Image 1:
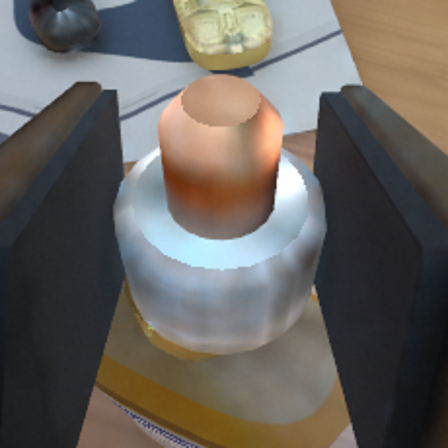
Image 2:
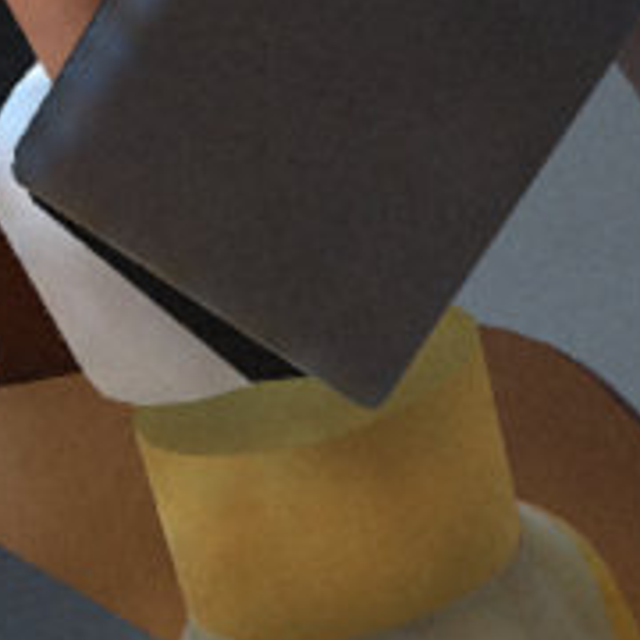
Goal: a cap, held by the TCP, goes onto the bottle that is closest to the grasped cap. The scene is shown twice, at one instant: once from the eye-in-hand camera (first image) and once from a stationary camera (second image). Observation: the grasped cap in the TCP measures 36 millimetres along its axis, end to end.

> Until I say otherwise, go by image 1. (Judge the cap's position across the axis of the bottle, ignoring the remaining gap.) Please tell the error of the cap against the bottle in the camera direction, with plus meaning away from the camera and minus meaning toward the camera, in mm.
-2.5 mm
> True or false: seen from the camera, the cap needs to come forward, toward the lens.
False
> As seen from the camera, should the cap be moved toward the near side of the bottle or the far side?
far
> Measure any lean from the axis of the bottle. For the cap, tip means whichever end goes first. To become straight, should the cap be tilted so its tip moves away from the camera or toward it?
It should be tilted so its tip moves away from the camera.
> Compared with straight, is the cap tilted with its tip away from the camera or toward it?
It's tilted with its tip toward the camera.
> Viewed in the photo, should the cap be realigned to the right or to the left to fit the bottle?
Left
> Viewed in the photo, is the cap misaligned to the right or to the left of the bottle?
Right
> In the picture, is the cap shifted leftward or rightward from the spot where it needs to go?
It's shifted rightward.
